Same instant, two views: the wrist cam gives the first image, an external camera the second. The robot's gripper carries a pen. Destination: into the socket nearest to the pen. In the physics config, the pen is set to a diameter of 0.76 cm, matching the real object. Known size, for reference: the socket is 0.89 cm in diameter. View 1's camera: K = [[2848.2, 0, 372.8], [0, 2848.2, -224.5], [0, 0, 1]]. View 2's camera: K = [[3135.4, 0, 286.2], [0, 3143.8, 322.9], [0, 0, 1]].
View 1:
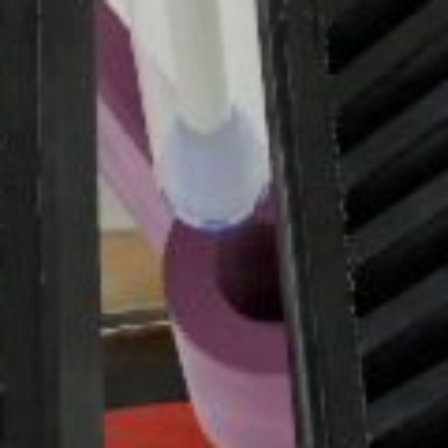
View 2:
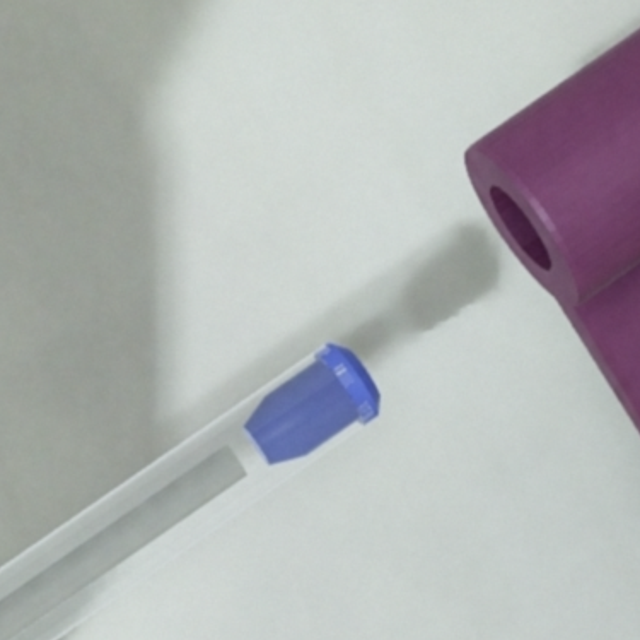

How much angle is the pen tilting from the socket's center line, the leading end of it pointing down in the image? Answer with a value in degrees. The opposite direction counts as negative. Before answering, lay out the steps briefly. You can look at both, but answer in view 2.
Leading end at (363, 372)
30 mm back along its center line: (68, 576)
If it were straight, that would be at (70, 577)
The difference has a component of 2.0 px up in the image
At about 12.07 px/mm, that's 2.0 / 12.07 = 0.2 mm
Its rear end leans asin(0.2 / 30) = 0° that way
Final answer: 0
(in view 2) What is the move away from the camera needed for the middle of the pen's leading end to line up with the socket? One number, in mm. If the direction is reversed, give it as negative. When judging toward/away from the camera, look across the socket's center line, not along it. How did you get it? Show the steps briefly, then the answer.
View 2: leading end at (363, 372), socket at (520, 228)
View 1: leading end at (214, 181), socket at (273, 264)
Let g be the gap along the axis, d the offset away from view 2's camera, and s the offset downward in view 2
s ≈ 2.4 mm
In view 2 it looks 17.8 mm out along the axis: 0.97 g + 0.23 d = 17.8
In view 1 it looks -3.1 mm across the axis (right is positive): 0.71 d - 0.71 s = -3.1
Solving: g = 18.8 mm, d = -2.0 mm
Final answer: 2.0
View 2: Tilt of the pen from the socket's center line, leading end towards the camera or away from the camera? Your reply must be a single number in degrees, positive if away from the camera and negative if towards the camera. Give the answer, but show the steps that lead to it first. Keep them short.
If it were straight, the pen would be seen about 81° from end-on
It's seen about 82° from end-on
Its rear end leans 82 - 81 = 1° away from the camera, so its leading end points towards the camera
Final answer: -1
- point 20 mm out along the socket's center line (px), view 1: (260, 171)
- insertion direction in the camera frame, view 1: [0.01, 0.46, 0.89]
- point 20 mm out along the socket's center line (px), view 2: (331, 359)
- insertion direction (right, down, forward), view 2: [0.81, -0.56, 0.15]
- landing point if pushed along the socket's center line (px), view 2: (540, 247)
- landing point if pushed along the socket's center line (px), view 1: (230, 268)
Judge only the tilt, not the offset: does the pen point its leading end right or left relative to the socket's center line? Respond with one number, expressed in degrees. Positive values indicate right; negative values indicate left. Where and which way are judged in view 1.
-1
